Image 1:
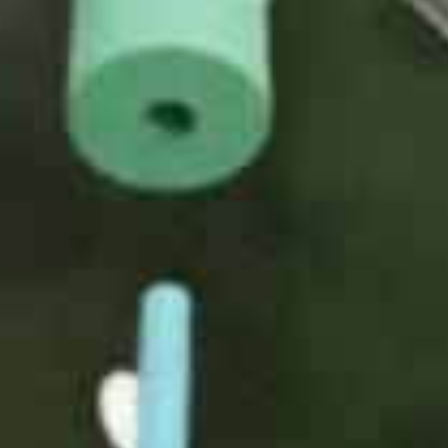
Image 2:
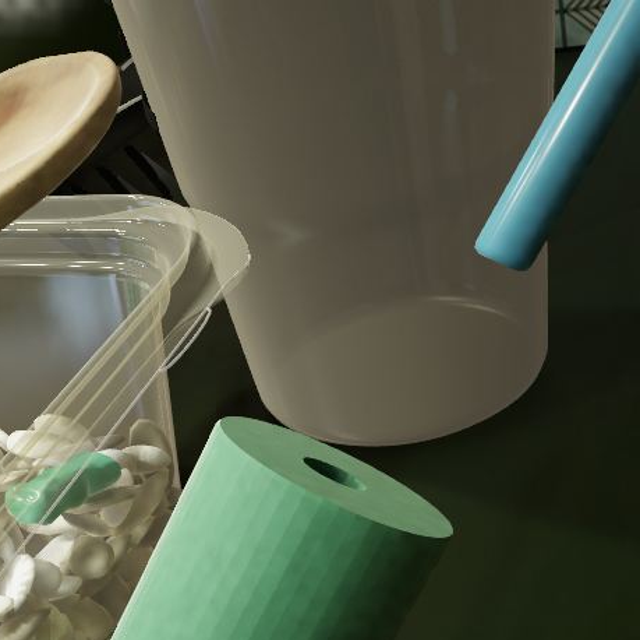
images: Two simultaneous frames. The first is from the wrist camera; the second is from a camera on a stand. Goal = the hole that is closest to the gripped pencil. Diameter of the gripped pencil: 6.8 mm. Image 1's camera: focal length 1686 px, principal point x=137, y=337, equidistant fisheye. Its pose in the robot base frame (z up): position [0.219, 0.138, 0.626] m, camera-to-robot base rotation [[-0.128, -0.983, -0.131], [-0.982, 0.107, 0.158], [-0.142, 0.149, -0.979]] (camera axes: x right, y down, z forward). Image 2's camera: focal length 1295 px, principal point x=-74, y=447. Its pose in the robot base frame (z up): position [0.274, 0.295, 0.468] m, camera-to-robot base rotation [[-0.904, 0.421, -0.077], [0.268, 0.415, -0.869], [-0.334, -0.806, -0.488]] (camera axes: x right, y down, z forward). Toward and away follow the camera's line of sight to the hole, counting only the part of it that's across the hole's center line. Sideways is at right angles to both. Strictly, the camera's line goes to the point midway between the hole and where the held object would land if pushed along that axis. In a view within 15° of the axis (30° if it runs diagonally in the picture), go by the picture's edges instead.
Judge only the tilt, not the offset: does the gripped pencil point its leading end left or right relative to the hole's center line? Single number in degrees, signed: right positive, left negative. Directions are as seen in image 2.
-1
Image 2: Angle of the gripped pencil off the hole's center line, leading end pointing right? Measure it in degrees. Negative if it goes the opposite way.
-1
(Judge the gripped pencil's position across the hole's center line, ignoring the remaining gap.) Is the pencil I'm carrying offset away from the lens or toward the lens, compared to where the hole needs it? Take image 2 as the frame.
It's offset away from the lens.
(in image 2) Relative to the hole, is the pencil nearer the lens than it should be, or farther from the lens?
Farther
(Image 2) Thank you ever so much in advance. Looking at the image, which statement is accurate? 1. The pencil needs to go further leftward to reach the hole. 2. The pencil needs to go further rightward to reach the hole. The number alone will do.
1
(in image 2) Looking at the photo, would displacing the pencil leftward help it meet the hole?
Yes
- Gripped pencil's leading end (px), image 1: x=166, y=296
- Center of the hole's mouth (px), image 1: x=168, y=121
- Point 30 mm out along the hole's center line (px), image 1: x=167, y=265
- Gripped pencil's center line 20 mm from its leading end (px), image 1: x=162, y=407
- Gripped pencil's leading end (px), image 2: x=498, y=262
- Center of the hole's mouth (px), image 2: x=334, y=473
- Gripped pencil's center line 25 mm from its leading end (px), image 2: x=615, y=57
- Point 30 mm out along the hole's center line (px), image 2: x=452, y=248
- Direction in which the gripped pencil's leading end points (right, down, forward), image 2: [-0.38, 0.87, 0.33]
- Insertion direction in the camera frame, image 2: [-0.36, 0.88, 0.31]
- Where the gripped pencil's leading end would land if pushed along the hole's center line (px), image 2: x=376, y=488
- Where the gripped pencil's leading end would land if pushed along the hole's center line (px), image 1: x=168, y=149
